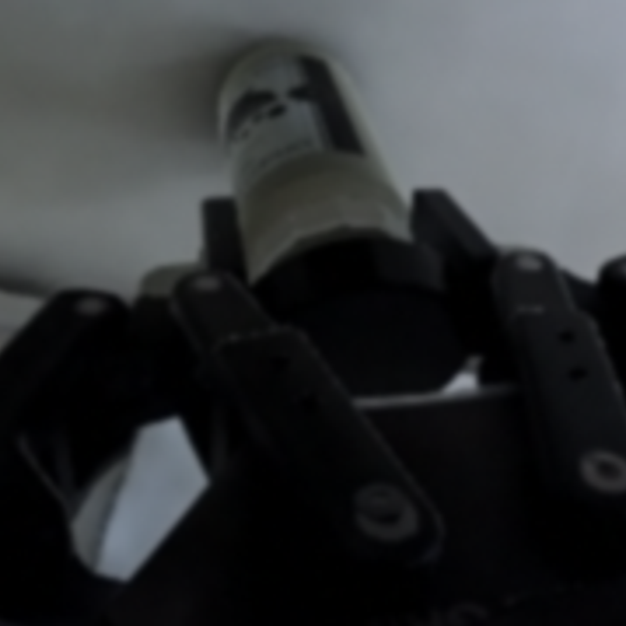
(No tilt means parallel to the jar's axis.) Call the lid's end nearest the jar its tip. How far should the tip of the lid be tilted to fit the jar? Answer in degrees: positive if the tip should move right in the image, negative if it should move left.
-2°
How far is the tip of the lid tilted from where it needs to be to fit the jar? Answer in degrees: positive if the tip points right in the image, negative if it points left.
+2°
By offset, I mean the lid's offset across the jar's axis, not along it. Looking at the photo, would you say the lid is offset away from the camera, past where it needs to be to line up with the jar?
No
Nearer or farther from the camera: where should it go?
farther
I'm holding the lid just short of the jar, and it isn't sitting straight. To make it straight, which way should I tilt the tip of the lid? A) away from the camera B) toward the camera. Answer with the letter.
A
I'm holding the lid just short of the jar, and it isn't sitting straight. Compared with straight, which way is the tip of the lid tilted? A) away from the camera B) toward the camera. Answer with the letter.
B
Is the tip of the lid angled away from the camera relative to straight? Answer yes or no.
no
